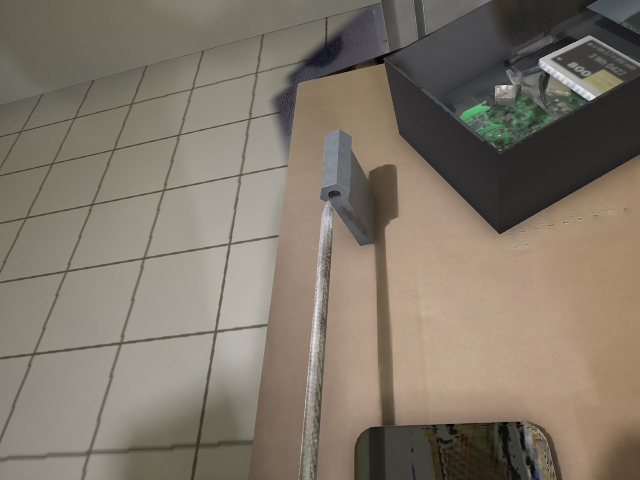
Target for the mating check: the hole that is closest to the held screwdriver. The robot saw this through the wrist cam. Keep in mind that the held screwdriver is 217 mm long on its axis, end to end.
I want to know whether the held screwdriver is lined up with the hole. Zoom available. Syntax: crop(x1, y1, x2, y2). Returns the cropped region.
crop(270, 150, 370, 250)
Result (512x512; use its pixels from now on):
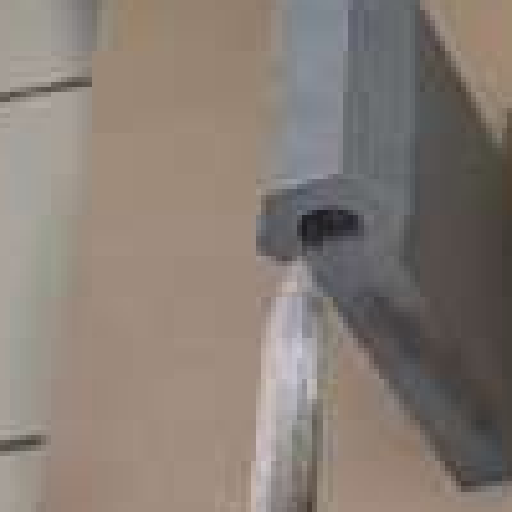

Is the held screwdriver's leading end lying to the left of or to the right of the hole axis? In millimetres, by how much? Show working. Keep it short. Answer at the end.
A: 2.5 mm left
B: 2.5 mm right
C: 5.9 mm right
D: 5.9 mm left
Leading end at [301, 266], hole at [331, 230]
Gap along the axis ≈ 4.4 mm
Pushed straight in, it lands at [303, 229]
Its miss has a component of 27.4 px to the left
Scale that way ≈ 11.02 px/mm
Offset = 27.4 / 11.02 = 2.5 mm
So: A

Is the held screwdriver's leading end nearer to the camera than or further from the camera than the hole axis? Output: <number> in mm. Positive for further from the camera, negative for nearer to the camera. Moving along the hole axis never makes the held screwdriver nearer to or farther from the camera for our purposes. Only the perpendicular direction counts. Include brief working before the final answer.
Leading end at [301, 266], hole at [331, 230]
Gap along the axis ≈ 4.4 mm
Pushed straight in, it lands at [303, 229]
Its miss has a component of 1.4 px further from the camera
Scale that way ≈ 7.4 px/mm
Offset = 1.4 / 7.4 = 0.2 mm
So: +0.2
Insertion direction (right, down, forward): [0.06, -0.80, 0.60]
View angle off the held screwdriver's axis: 46 degrees
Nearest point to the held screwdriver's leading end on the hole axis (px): [329, 266]
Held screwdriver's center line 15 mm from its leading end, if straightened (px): [292, 397]
